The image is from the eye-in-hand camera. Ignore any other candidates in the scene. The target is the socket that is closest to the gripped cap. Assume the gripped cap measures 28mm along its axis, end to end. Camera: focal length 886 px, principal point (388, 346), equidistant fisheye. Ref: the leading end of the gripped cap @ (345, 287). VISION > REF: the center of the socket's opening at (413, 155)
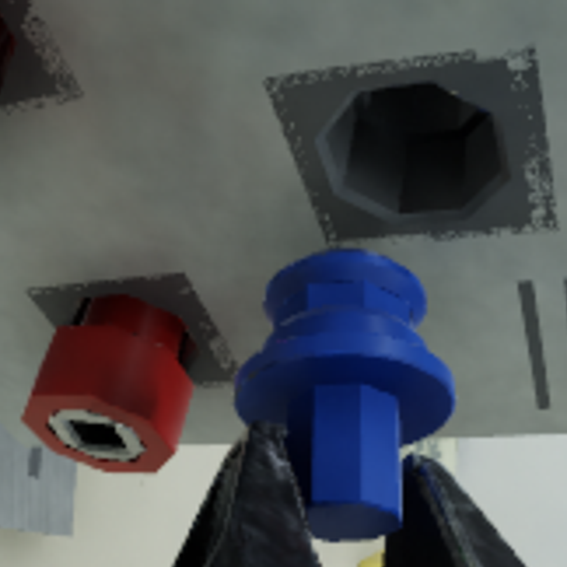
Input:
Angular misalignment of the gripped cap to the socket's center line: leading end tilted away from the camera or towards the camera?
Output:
towards
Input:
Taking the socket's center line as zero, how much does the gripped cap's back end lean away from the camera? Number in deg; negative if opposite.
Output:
+4
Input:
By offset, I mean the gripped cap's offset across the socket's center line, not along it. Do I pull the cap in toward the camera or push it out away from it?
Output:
Pull it in toward the camera, 11.1 mm.
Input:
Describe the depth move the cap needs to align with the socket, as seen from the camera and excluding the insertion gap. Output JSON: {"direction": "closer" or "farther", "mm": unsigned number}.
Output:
{"direction": "closer", "mm": 11.1}
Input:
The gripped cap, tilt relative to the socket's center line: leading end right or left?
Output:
left
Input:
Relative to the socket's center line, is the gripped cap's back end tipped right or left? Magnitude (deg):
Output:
right, 7°
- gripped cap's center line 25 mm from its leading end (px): (344, 495)
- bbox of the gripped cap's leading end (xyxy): [269, 239, 421, 328]
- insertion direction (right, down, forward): [0.10, -0.80, 0.59]
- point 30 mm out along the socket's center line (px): (387, 378)
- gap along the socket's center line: 11.0 mm
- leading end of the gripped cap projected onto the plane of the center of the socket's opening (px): (356, 217)
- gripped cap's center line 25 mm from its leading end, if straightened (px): (312, 485)
